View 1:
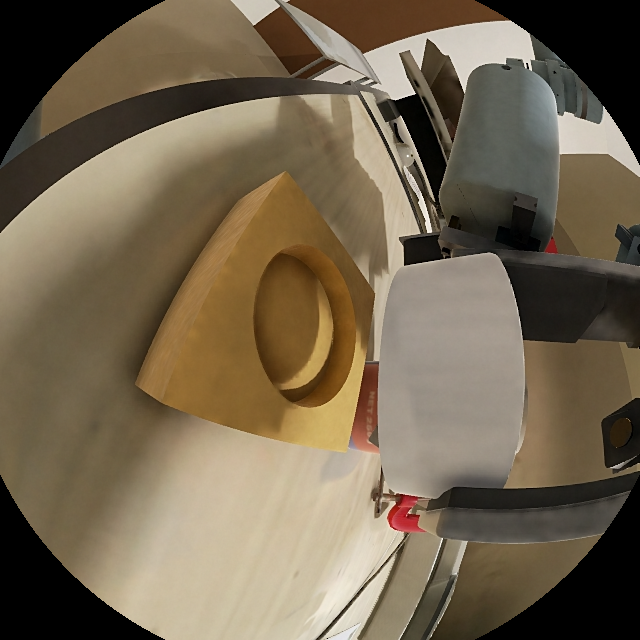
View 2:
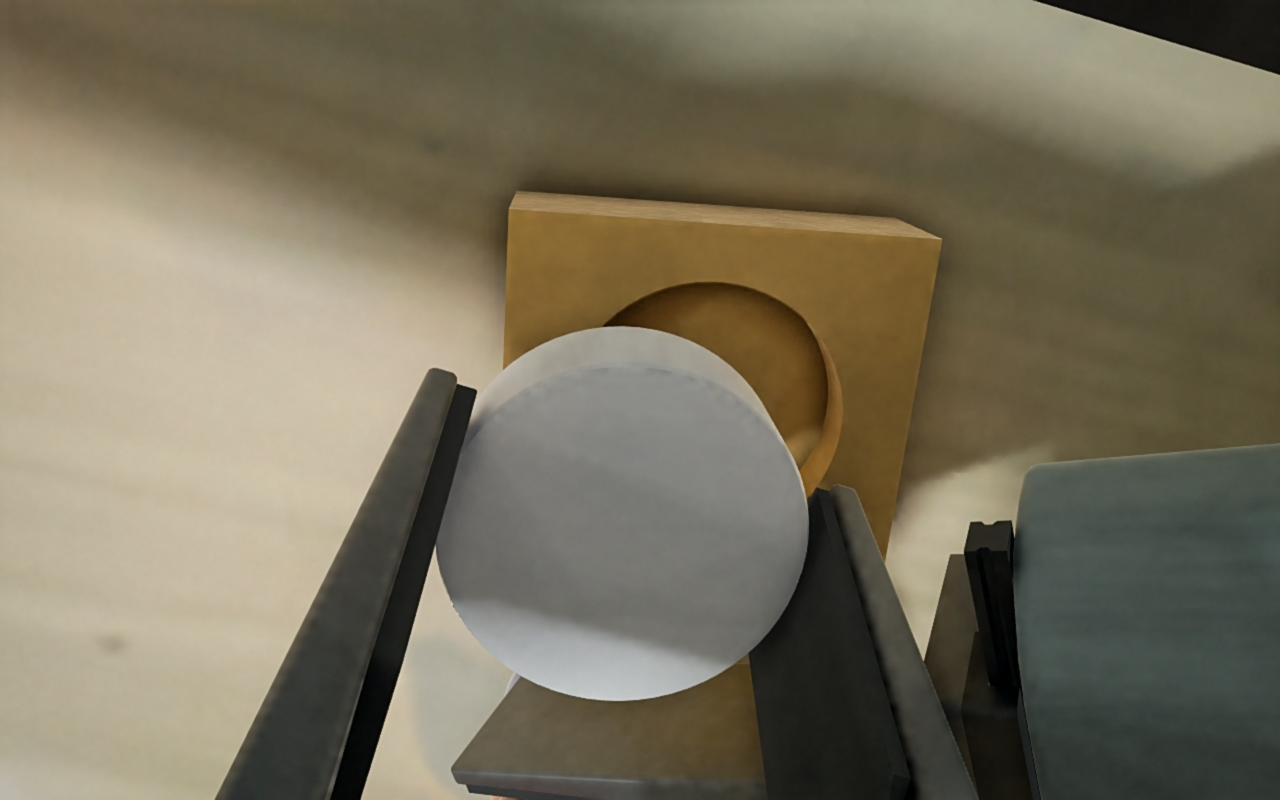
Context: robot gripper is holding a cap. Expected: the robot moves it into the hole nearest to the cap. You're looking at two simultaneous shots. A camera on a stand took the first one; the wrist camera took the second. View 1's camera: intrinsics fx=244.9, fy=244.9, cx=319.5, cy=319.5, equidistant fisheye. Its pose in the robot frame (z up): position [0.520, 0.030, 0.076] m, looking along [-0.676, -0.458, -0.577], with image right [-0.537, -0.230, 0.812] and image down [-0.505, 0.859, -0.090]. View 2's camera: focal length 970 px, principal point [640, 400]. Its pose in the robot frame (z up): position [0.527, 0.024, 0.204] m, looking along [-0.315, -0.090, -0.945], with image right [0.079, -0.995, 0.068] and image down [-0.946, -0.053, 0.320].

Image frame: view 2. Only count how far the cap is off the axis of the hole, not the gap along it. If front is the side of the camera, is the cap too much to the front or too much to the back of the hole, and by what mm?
Too much to the front, 6 mm.
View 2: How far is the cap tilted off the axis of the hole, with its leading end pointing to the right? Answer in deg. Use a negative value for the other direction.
0
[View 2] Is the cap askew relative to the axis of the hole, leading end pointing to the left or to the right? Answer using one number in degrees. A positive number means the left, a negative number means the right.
0
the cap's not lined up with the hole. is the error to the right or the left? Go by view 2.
to the left
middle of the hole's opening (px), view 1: [318, 324]
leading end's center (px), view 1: [419, 379]
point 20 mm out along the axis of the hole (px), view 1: [373, 319]
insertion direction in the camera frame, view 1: [-0.81, 0.09, 0.58]
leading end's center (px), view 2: [618, 487]
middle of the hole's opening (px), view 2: [703, 420]
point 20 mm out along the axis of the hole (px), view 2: [718, 459]
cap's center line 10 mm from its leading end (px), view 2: [621, 514]
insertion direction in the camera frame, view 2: [-0.07, -0.32, 0.94]
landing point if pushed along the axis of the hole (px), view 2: [610, 413]
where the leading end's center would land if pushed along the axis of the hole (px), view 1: [303, 376]
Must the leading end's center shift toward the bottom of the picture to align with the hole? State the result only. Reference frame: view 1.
no
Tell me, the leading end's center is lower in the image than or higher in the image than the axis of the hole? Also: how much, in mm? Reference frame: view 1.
16 mm lower
